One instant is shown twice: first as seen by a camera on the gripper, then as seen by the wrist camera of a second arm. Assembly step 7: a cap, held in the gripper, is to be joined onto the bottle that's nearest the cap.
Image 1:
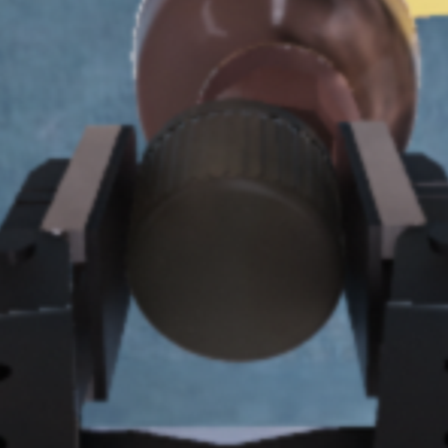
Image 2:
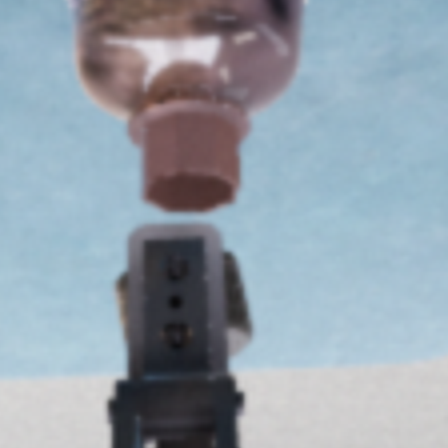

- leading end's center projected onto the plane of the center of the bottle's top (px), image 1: (239, 143)
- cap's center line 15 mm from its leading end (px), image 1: (236, 255)
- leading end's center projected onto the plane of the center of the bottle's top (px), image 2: (175, 205)

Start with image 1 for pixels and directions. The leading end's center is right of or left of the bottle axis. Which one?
left

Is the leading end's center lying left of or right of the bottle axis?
left
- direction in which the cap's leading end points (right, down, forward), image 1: [0.01, -0.42, 0.91]
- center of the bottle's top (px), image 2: (190, 193)

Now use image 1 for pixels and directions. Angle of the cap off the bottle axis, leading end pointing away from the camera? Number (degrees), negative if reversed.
-11

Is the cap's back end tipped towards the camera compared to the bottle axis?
no
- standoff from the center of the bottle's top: 19 mm
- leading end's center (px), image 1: (237, 191)
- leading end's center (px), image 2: (176, 276)
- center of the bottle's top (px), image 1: (278, 166)
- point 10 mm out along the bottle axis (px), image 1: (280, 190)
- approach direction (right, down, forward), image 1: [0.01, -0.25, 0.97]
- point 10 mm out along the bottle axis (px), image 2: (191, 229)

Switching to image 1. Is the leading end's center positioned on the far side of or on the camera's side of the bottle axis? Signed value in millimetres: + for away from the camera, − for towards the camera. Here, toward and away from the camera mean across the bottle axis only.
-4

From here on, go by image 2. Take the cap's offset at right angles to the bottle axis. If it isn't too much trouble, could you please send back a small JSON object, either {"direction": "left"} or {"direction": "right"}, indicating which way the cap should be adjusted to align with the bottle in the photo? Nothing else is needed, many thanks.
{"direction": "right"}

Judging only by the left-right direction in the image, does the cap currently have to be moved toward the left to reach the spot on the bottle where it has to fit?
No
